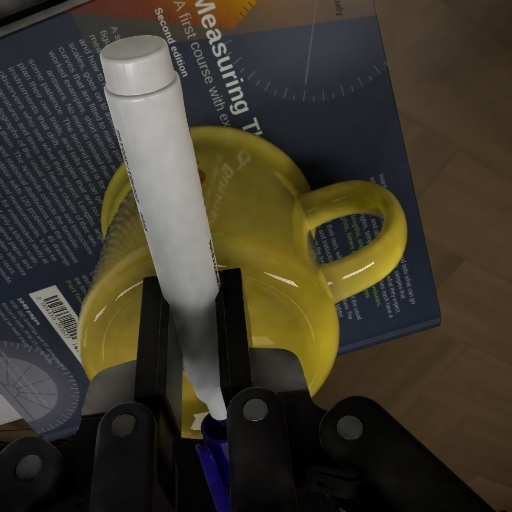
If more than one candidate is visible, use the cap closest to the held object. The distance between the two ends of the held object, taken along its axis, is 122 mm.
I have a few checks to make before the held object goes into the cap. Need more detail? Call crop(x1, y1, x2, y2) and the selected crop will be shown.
crop(130, 322, 320, 512)
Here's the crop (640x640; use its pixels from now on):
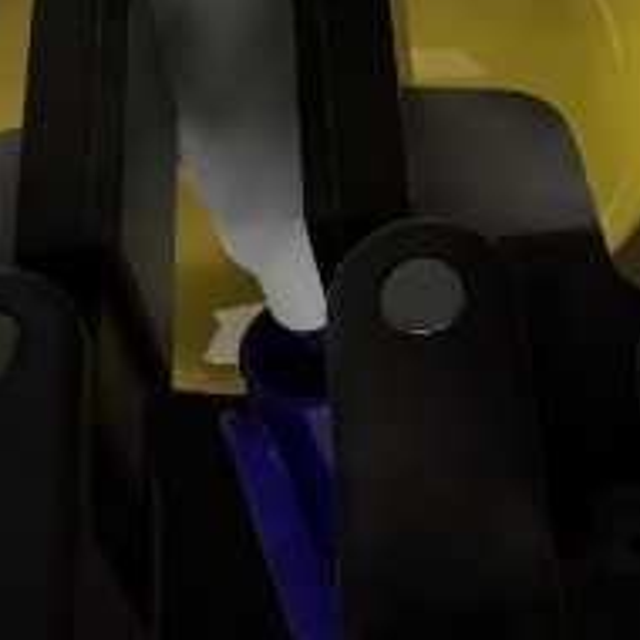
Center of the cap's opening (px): (314, 343)
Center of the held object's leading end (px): (318, 343)
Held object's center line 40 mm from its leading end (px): (251, 64)
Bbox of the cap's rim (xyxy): [250, 292, 378, 397]
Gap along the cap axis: 7.6 mm
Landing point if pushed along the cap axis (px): (331, 396)
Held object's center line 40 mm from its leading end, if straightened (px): (240, 23)

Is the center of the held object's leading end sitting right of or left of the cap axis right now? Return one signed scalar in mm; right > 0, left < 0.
0.4

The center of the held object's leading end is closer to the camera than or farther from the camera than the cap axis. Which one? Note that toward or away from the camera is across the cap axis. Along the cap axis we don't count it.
Closer

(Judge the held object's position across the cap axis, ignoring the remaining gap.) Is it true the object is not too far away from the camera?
Yes

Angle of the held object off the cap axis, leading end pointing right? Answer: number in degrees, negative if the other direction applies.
-0.1

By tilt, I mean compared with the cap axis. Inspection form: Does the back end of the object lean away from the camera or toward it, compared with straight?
The back end leans 7.5° toward the camera.

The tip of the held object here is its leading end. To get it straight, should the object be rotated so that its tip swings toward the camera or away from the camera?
Toward the camera
